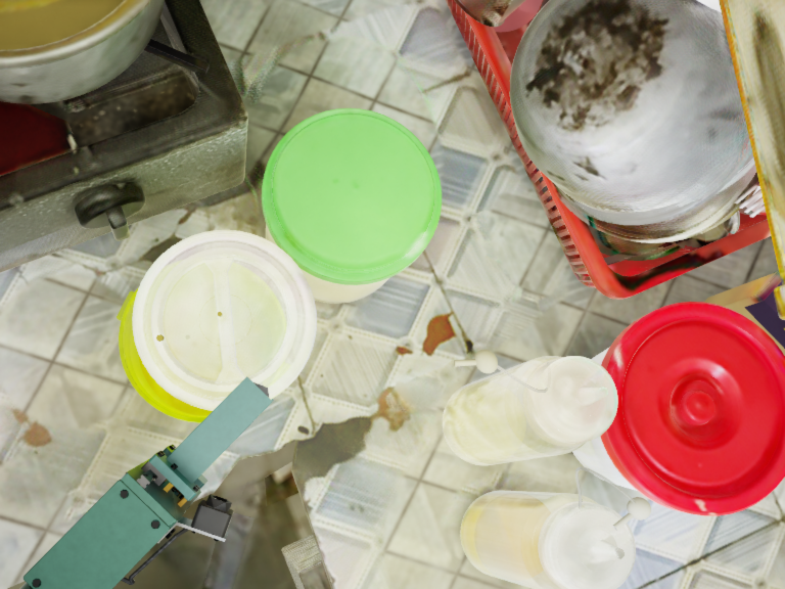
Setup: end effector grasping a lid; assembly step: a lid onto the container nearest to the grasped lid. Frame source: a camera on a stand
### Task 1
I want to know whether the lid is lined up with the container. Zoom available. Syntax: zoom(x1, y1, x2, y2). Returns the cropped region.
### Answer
zoom(40, 110, 420, 490)
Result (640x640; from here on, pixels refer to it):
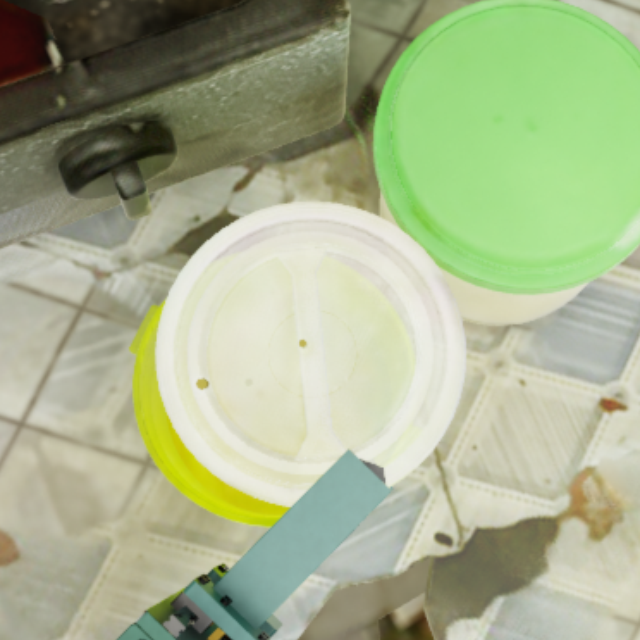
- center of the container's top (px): (277, 383)
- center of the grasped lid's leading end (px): (314, 355)
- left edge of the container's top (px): (133, 380)
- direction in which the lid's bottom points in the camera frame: [-0.10, 0.10, 0.99]
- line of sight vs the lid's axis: 6°
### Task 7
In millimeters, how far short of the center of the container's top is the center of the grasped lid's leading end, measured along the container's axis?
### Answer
Hard to tell from nearly end-on: about 0 to 49 mm. A look from the side would settle it.
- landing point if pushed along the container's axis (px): (314, 365)
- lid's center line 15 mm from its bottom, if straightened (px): (314, 350)
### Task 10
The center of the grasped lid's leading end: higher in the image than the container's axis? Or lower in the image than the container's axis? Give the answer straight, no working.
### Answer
higher
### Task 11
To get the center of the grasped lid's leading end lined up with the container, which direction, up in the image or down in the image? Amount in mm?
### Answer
8 mm down
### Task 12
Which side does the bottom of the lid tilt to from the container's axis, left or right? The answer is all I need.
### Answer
right
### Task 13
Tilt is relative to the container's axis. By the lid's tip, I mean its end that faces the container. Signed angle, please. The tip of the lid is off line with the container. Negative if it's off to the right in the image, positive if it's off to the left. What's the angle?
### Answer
-4°
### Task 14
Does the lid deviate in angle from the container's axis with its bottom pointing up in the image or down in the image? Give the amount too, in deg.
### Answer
5° up
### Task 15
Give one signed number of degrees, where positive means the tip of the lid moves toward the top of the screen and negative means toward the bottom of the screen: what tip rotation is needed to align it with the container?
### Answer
-5
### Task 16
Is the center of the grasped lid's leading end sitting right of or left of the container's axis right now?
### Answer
right
